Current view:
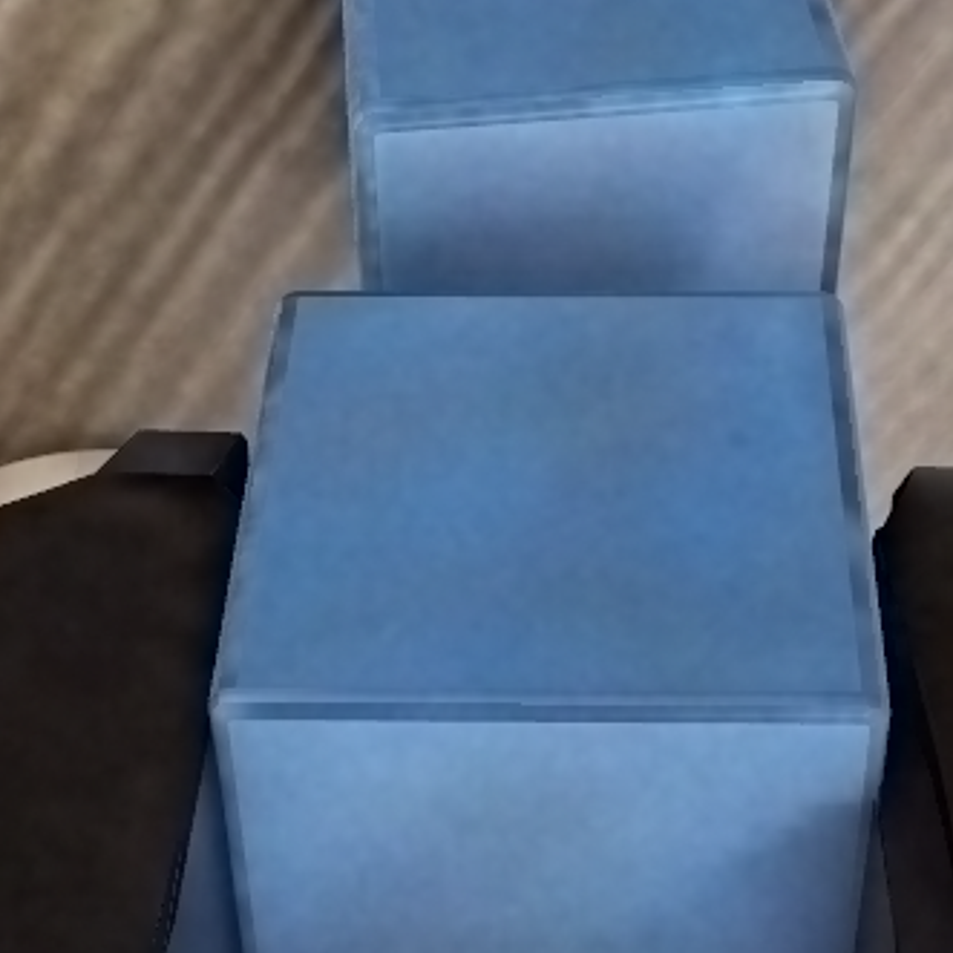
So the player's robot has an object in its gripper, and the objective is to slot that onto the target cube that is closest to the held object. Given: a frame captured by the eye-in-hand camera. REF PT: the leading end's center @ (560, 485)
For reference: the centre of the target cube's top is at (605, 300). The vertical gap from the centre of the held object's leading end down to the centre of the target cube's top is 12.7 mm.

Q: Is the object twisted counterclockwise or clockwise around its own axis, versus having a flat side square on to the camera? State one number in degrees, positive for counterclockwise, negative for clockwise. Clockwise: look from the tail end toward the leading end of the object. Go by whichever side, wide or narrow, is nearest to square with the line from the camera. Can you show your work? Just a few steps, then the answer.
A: Across its leading end, its midline runs from (295, 481) to (827, 488)
Square to the camera, that would run from (294, 477) to (827, 492)
So it's rolled about 1° counterclockwise
=> 1

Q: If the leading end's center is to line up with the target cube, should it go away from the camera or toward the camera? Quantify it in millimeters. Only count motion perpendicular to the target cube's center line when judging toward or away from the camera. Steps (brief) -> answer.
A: Leading end at (560, 485), target cube at (605, 300)
Gap along the axis ≈ 12.7 mm
Pushed straight on, it lands at (539, 326)
Its miss has a component of 15.4 px away from the camera
Scale that way ≈ 12.25 px/mm
Offset = 15.4 / 12.25 = 1.3 mm
=> toward, 1.3 mm

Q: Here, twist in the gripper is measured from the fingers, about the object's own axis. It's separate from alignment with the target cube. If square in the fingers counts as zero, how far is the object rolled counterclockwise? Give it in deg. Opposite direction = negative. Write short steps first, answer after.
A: Across its leading end, its midline runs from (295, 481) to (827, 488)
Square in the fingers, that would run from (294, 479) to (827, 490)
So it's rolled about 1° counterclockwise
=> 1

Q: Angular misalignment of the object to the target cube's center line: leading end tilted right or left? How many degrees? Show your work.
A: Leading end at (560, 485)
20 mm back along its center line: (553, 792)
If it were straight, that would be at (602, 792)
The difference has a component of 48.6 px left
At about 20.59 px/mm, that's 48.6 / 20.59 = 2.4 mm
Its tail end leans asin(2.4 / 20) = 7° that way, so its leading end points right
=> right, 7°

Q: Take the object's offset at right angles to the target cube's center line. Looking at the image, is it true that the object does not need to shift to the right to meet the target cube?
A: No

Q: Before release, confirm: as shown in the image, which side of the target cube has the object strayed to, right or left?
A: Left

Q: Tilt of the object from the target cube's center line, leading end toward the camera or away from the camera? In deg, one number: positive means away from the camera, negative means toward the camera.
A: 1

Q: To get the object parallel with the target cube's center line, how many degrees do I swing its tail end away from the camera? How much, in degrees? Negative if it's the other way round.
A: 1

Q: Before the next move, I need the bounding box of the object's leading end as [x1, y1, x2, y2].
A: [275, 279, 844, 666]

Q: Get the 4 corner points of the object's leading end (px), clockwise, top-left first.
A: (275, 279), (844, 284), (812, 666), (311, 660)

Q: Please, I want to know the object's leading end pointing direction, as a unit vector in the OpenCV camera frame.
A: [0.02, -0.57, 0.82]

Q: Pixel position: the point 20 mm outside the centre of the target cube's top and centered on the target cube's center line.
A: (649, 561)

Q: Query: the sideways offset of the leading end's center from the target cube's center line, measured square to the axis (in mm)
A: 4.3 mm
